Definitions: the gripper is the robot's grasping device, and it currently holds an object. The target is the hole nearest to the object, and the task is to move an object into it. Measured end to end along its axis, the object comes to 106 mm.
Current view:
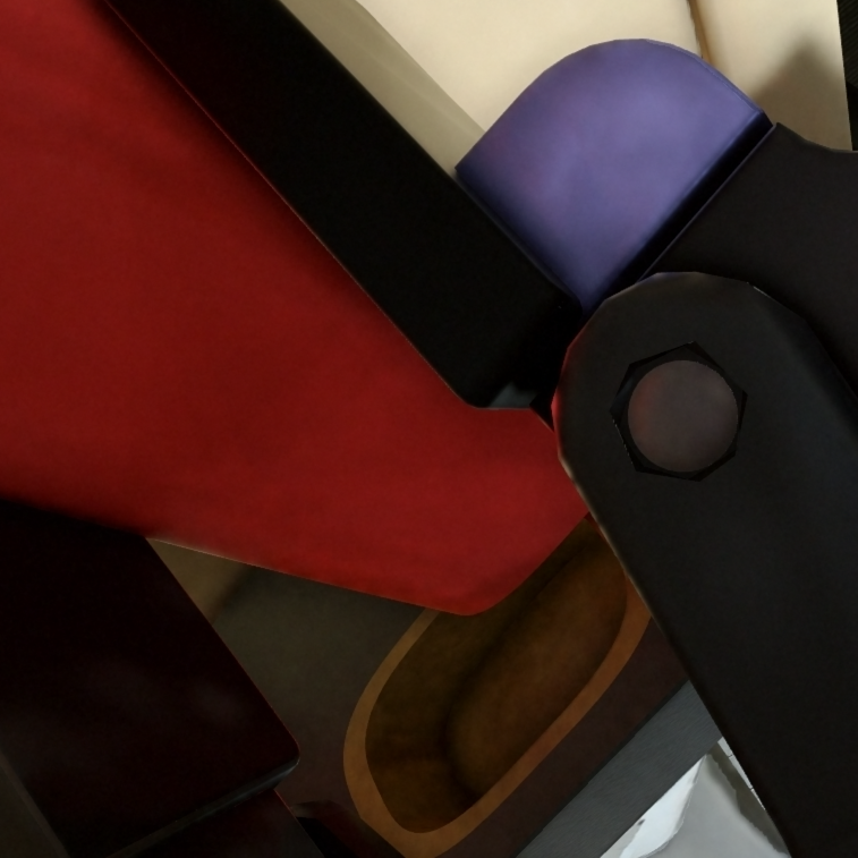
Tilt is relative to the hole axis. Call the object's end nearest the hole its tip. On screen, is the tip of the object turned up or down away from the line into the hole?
down
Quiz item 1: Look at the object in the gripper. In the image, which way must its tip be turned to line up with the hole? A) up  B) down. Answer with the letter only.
A
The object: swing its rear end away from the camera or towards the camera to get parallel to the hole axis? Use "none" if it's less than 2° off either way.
towards
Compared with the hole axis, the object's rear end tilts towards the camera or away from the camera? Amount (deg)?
5.1° away
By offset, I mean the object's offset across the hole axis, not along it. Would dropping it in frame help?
Yes
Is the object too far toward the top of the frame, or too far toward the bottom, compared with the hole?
Too far toward the top
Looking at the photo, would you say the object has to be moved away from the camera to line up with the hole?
Yes
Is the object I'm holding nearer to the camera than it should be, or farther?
It's nearer than it should be.
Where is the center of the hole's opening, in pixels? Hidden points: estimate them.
(485, 672)
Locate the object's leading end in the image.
(550, 455)
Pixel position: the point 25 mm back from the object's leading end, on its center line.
(375, 382)
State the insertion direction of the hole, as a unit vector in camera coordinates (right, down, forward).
[0.60, 0.23, 0.77]
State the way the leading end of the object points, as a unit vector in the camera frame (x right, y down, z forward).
[0.65, 0.30, 0.70]
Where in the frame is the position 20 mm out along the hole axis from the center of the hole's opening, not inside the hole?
(353, 667)
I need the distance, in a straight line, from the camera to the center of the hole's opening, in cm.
11.4 cm
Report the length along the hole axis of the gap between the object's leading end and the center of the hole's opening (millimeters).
3.5
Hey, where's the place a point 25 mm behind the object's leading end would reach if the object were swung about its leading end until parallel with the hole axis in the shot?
(386, 401)
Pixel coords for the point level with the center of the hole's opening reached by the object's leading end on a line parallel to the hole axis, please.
(568, 462)
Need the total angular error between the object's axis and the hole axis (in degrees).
6.6
